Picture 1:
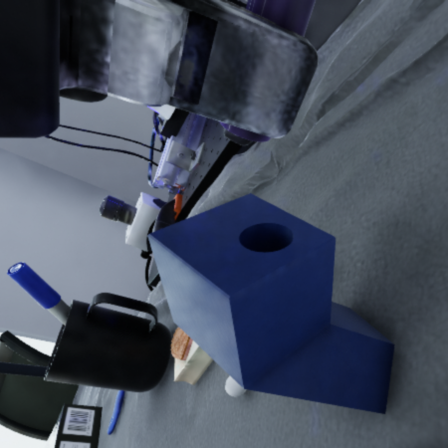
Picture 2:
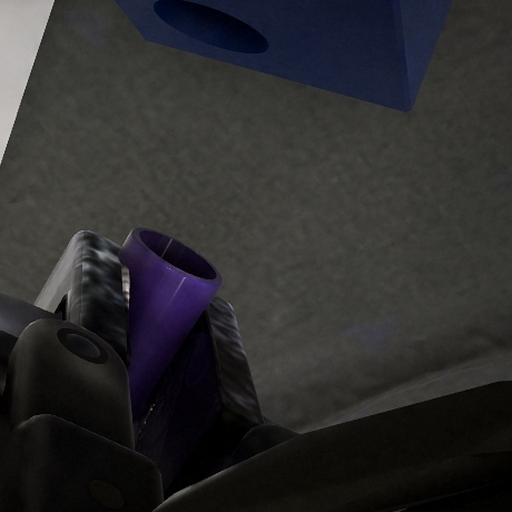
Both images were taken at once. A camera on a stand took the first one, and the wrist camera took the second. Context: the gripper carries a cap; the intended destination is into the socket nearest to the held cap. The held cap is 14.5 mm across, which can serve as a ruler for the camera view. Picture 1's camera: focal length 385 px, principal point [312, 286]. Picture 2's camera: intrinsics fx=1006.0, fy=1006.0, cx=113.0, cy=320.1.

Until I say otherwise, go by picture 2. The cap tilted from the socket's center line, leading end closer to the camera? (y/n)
Yes
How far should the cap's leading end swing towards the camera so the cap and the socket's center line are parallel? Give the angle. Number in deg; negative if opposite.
-19
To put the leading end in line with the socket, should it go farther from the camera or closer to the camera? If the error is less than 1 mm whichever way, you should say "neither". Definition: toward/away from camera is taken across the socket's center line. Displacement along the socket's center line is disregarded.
Farther
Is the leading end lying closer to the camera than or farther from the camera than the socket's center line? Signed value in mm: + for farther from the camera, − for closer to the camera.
-1
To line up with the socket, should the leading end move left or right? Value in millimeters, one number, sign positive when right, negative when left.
-7
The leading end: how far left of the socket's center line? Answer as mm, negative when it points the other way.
-7
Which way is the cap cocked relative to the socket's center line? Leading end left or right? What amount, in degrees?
9° right
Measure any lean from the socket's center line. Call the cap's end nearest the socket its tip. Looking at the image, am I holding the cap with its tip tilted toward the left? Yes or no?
No
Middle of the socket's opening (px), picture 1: [266, 236]
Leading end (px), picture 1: [245, 129]
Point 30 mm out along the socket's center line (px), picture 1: [259, 139]
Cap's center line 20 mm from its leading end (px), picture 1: [267, 49]
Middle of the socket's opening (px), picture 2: [210, 27]
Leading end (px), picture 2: [178, 254]
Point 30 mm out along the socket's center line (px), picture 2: [134, 231]
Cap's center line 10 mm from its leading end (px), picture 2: [143, 313]
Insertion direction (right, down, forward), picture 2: [0.35, -0.94, -0.02]
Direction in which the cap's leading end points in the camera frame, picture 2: [0.47, -0.81, -0.34]
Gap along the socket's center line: 31 mm
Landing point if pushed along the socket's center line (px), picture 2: [257, 41]
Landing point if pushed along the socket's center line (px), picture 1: [254, 227]
